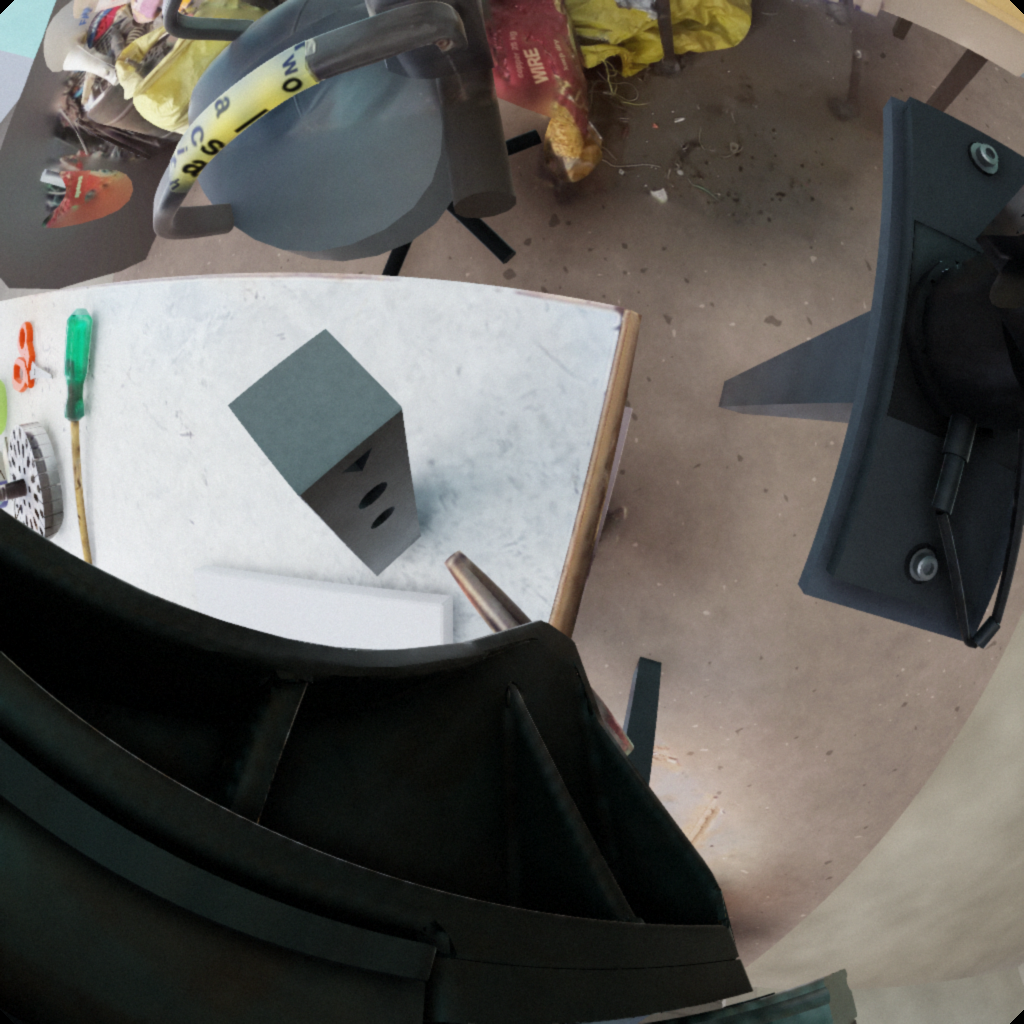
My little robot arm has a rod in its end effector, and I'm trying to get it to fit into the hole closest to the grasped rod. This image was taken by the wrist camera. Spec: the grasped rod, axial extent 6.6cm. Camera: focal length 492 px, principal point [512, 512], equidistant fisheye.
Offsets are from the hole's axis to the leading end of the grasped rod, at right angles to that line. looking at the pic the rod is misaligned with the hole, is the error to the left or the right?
to the right
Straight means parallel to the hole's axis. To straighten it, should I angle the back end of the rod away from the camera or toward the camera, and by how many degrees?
Away from the camera, 5 degrees
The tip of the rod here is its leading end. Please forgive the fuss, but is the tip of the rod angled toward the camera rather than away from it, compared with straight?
No
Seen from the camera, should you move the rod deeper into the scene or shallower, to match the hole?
Deeper
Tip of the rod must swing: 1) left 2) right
1
